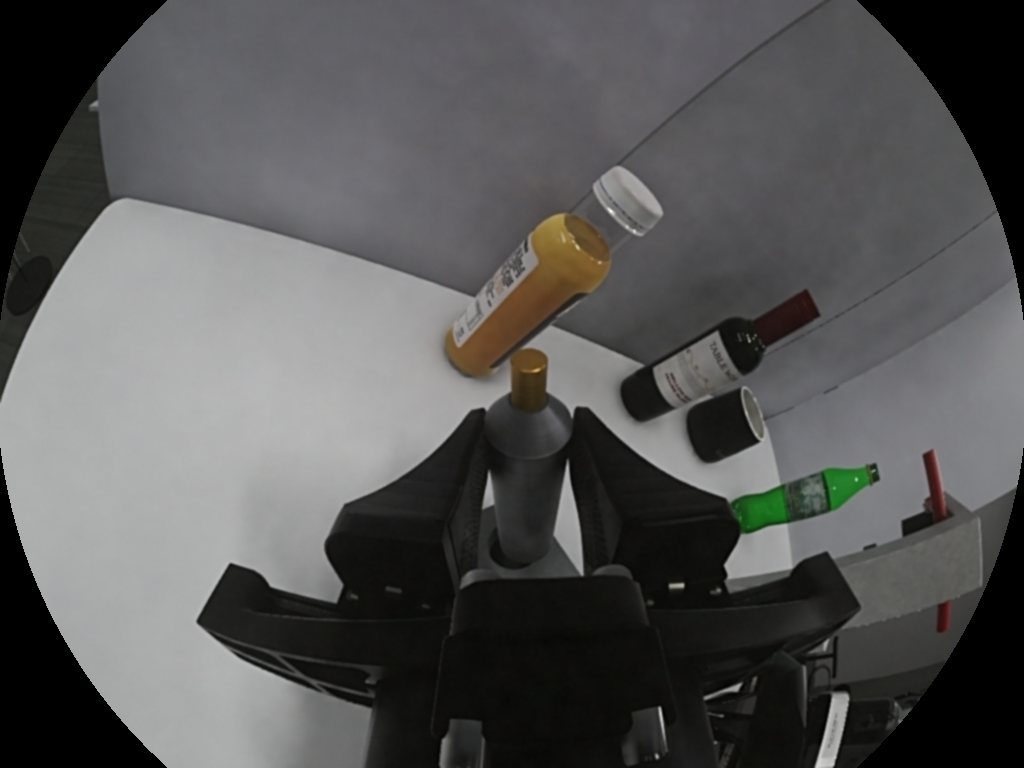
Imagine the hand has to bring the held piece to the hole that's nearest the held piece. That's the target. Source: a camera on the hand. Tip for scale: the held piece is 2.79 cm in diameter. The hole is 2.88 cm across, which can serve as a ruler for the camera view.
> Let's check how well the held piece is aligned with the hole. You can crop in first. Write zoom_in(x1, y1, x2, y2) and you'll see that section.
zoom_in(420, 400, 620, 600)
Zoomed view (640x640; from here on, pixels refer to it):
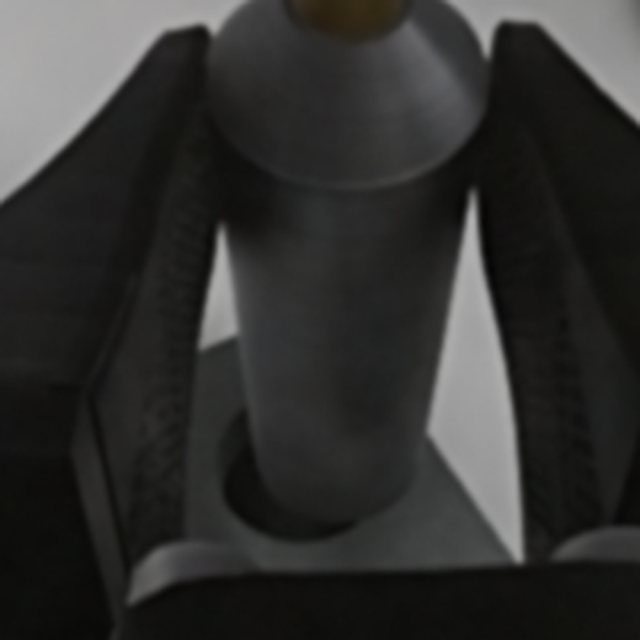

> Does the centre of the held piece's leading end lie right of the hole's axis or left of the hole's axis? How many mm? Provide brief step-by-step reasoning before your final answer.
Leading end at (338, 449), hole at (300, 463)
Gap along the axis ≈ 0.9 mm
Pushed straight in, it lands at (338, 451)
Its miss has a component of 38.1 px right
Scale that way ≈ 5.96 px/mm
Offset = 38.1 / 5.96 = 6.4 mm
Answer: 6.4 mm right

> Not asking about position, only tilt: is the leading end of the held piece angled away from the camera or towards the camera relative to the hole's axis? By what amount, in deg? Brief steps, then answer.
If it were straight, the held piece would be seen about 21° from end-on
It's seen about 22° from end-on
Its back end leans 22 - 21 = 1° away from the camera, so its leading end points towards the camera
Answer: 1 deg towards

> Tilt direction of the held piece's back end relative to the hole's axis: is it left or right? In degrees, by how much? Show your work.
Leading end at (338, 449)
50 mm back along its center line: (342, 310)
If it were straight, that would be at (342, 314)
The difference has a component of 0.0 px right
At about 7.64 px/mm, that's 0.0 / 7.64 = 0.0 mm
Its back end leans asin(0.0 / 50) = 0° that way
Answer: 0 deg

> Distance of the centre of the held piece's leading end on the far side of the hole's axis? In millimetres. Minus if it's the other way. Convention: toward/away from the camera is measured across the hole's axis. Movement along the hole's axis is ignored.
2.1

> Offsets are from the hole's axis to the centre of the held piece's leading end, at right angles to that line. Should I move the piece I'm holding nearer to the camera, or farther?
I should move it nearer.
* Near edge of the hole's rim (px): (301, 543)
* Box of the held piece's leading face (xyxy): [255, 376, 421, 526]
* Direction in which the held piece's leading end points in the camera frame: [0.02, 0.73, 0.68]
